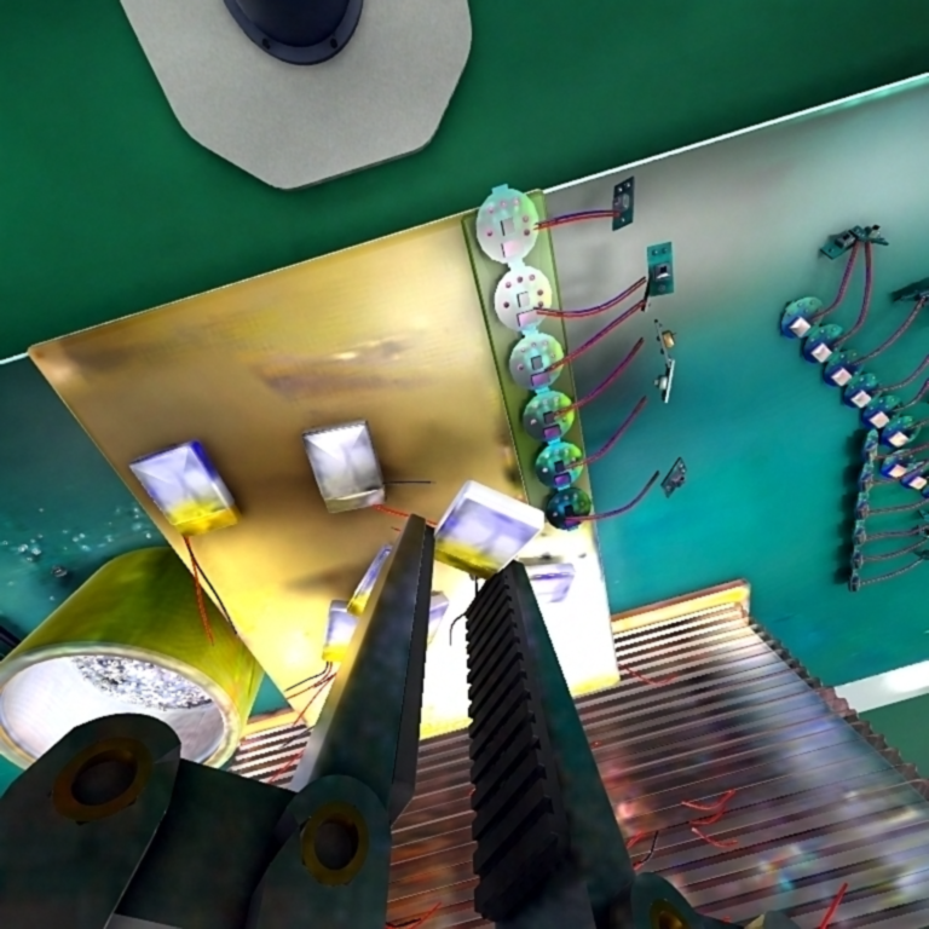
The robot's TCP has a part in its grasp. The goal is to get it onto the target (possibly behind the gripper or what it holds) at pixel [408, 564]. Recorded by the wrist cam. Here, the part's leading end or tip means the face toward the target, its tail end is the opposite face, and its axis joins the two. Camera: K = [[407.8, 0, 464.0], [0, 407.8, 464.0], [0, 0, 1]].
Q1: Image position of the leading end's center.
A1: [478, 582]
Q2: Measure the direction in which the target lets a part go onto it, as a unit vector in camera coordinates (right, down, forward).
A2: [-0.11, -0.42, 0.90]
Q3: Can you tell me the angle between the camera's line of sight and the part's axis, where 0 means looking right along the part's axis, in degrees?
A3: 59.0
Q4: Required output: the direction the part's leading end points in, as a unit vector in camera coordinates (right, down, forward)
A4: [0.17, -0.67, 0.72]
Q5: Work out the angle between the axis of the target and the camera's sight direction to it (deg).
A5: 38.8
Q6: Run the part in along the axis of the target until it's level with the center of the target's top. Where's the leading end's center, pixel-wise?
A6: [466, 525]
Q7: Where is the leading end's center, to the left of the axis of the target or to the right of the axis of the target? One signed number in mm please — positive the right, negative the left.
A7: 22.6
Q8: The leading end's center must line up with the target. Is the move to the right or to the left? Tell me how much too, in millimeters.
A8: 22.6 mm left
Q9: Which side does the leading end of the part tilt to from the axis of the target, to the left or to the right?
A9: right
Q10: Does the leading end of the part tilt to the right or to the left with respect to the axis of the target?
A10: right
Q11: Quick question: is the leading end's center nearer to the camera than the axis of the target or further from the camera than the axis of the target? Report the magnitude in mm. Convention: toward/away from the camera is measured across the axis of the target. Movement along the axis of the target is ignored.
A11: 15.1 mm nearer
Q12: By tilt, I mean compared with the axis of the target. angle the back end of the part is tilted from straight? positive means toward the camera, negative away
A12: -17.2°
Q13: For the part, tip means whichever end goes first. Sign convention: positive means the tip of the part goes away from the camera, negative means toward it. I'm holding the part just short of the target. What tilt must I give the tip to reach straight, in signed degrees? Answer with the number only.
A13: 17.2
